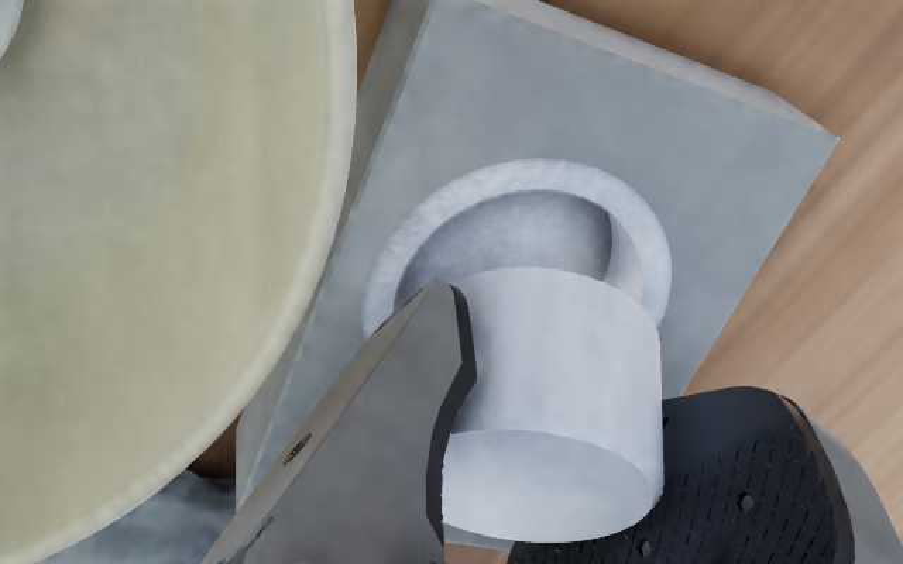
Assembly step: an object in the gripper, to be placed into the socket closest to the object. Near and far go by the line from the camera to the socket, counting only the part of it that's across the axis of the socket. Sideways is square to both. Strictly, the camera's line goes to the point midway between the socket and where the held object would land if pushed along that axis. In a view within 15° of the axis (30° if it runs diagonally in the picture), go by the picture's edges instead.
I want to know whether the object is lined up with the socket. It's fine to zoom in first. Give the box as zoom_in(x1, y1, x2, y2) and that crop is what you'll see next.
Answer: zoom_in(280, 0, 840, 560)
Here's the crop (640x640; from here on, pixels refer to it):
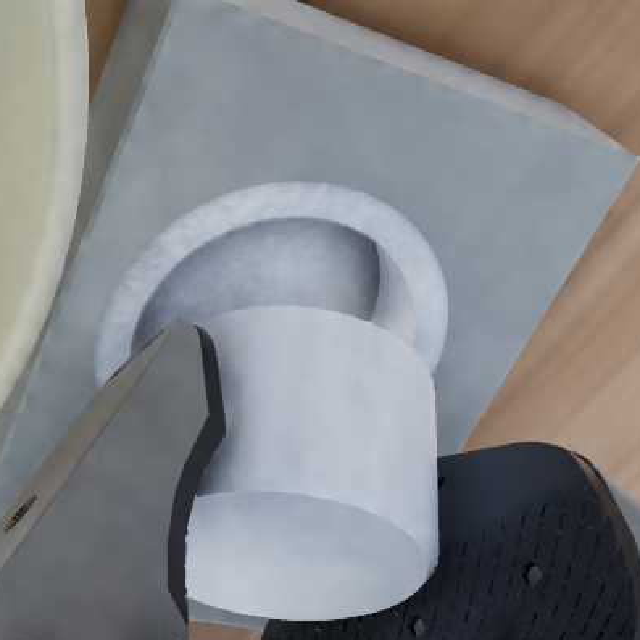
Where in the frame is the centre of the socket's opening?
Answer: (275, 349)
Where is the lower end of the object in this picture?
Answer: (291, 392)
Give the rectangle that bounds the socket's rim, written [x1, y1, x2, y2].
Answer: [129, 216, 414, 465]
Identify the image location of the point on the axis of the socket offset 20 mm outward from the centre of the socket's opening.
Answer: (317, 437)
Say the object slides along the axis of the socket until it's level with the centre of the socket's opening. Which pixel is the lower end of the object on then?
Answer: (273, 354)
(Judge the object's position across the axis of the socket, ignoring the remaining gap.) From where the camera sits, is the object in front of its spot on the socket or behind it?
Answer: behind
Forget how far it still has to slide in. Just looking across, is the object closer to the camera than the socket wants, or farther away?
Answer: farther away
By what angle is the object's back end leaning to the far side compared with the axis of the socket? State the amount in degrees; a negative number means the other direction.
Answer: +13
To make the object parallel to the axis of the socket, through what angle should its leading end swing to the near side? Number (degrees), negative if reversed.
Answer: -13
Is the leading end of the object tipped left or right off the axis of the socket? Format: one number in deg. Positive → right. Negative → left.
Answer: +24
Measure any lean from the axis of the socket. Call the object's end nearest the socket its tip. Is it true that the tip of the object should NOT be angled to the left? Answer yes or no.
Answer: no
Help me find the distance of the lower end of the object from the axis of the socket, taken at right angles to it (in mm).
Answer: 1
